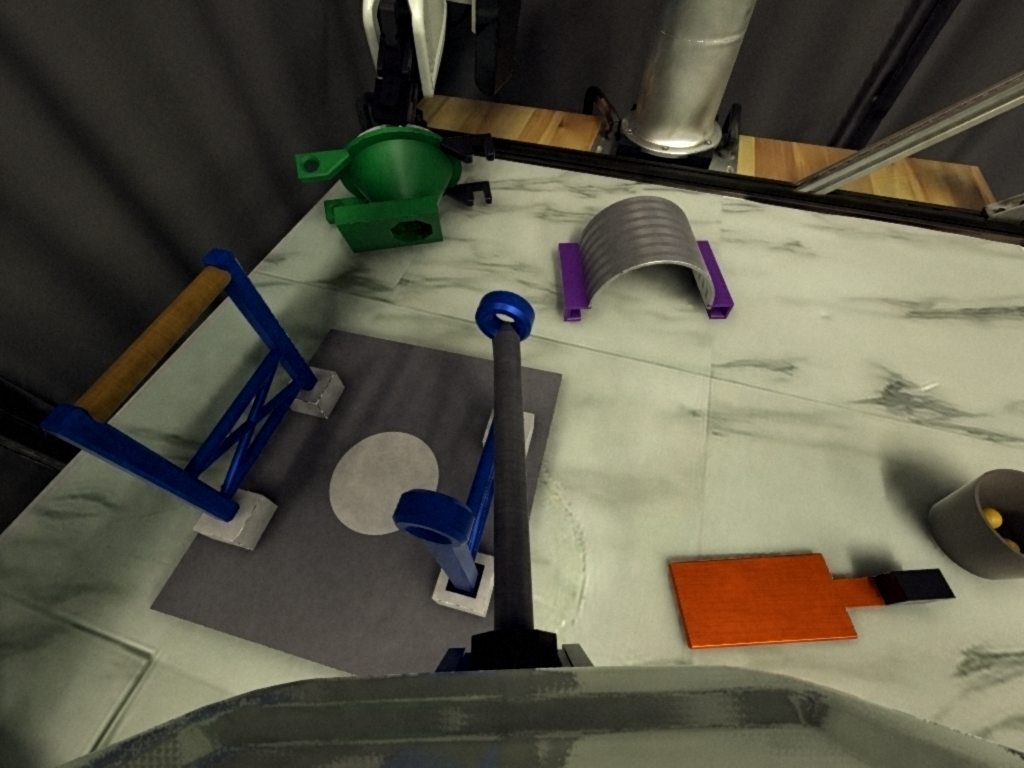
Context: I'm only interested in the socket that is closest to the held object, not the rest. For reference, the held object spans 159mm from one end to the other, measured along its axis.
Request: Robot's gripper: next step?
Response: Swing the held object's tail end 15 deg left and 6 deg away from the camera, pivoting on its leading end. Move the held object 1.7 mm left and 4.7 mm away from the camera. Then push it straight in.
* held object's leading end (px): [506, 324]
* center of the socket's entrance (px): [501, 327]
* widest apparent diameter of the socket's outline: 34 px
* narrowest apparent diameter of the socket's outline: 22 px
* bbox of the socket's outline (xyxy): [485, 314, 518, 338]
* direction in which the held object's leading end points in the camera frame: [-0.03, -0.81, 0.58]
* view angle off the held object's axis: 46 deg
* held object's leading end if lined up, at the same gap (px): [500, 329]
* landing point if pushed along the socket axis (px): [507, 322]
